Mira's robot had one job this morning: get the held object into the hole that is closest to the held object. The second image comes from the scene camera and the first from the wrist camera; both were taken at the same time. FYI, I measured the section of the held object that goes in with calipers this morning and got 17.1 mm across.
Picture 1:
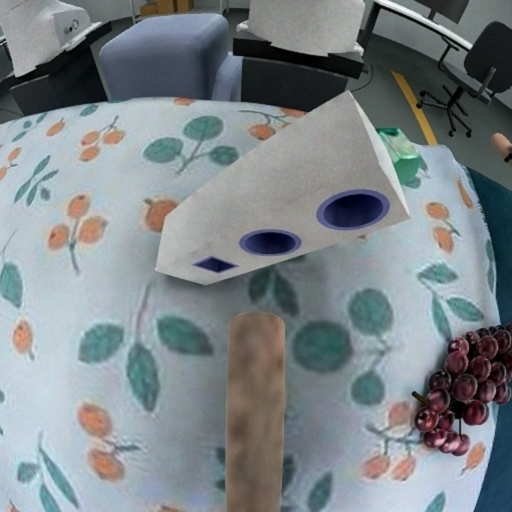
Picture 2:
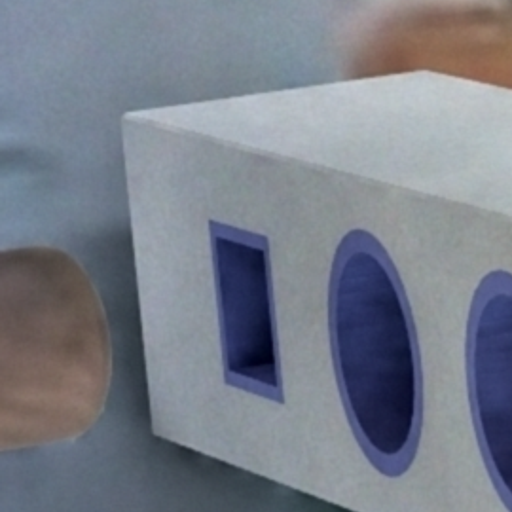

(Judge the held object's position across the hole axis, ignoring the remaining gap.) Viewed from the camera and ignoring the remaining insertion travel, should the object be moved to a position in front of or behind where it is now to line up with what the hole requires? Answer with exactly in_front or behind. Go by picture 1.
behind
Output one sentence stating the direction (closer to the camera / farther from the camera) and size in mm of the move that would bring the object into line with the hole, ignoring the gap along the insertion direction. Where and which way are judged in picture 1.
Move it 3.3 mm farther from the camera.
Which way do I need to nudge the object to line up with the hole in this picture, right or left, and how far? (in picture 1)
Right, 4.2 mm
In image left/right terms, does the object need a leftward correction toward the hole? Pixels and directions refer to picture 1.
No
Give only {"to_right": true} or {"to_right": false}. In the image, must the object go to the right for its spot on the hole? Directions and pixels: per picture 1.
{"to_right": true}
